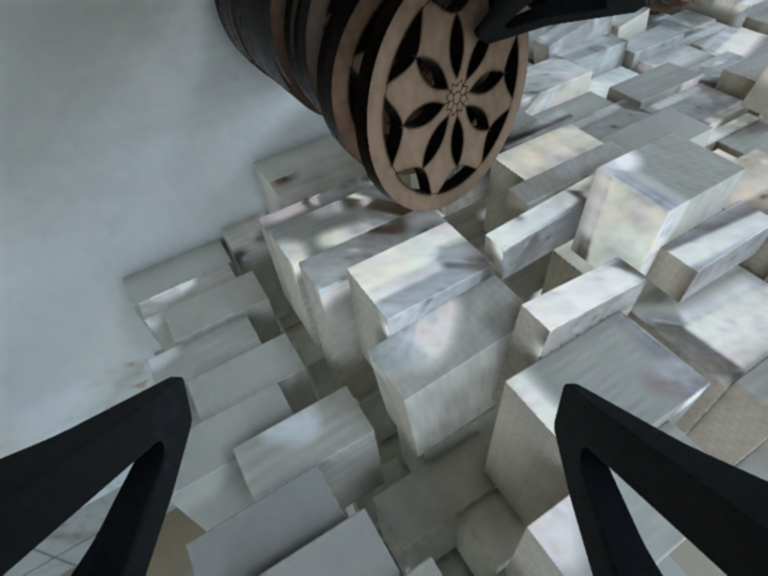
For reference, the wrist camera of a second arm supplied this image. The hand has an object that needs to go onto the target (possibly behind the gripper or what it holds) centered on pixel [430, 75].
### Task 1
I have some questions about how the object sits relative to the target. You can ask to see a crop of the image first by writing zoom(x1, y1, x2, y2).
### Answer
zoom(180, 0, 590, 410)
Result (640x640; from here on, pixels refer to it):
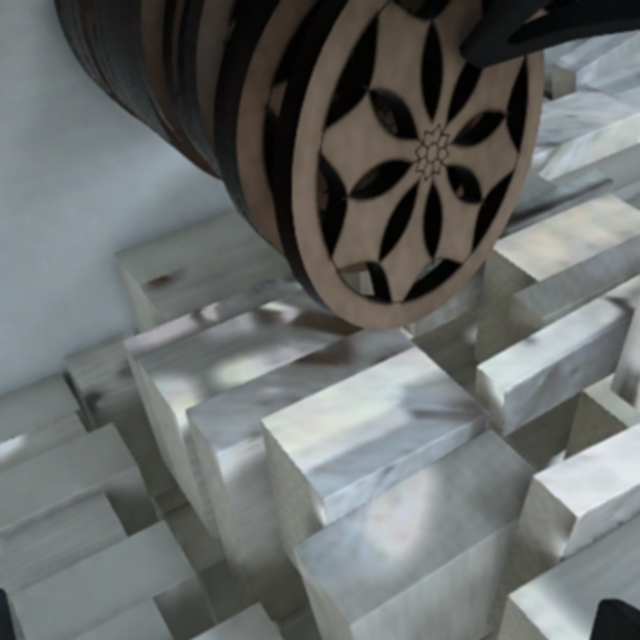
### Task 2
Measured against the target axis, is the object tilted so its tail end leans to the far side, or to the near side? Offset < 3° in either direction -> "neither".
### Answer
far side
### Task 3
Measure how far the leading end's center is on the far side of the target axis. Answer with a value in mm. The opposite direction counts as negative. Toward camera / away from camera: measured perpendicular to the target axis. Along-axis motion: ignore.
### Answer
-6.0
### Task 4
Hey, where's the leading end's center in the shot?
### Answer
(412, 147)
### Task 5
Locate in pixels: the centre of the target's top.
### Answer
(391, 117)
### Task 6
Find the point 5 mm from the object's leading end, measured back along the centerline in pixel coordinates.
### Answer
(422, 150)
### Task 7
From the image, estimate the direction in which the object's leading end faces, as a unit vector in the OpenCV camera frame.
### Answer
[-0.68, -0.44, 0.59]
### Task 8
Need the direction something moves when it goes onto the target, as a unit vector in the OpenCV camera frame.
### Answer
[-0.51, -0.62, 0.59]
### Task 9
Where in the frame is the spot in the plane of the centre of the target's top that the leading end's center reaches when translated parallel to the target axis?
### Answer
(375, 123)
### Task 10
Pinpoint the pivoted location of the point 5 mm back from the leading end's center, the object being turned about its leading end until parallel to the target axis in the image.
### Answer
(420, 152)
